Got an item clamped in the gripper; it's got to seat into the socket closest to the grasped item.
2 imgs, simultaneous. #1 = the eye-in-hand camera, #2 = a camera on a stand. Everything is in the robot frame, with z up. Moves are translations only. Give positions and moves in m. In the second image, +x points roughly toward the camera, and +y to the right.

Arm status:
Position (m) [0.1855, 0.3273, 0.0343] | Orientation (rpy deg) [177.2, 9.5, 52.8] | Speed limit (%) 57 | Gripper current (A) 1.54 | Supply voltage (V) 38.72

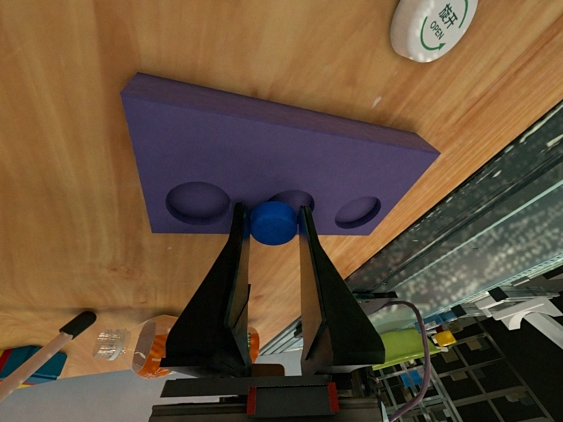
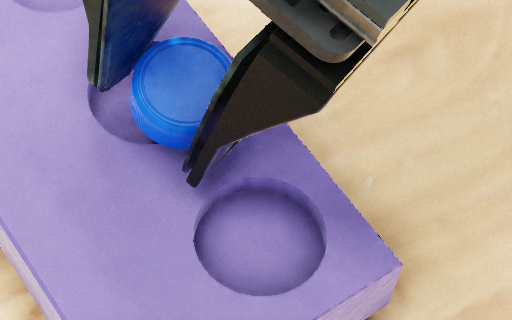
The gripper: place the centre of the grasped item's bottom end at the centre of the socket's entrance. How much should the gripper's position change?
[-0.0049, -0.0099, -0.0034]
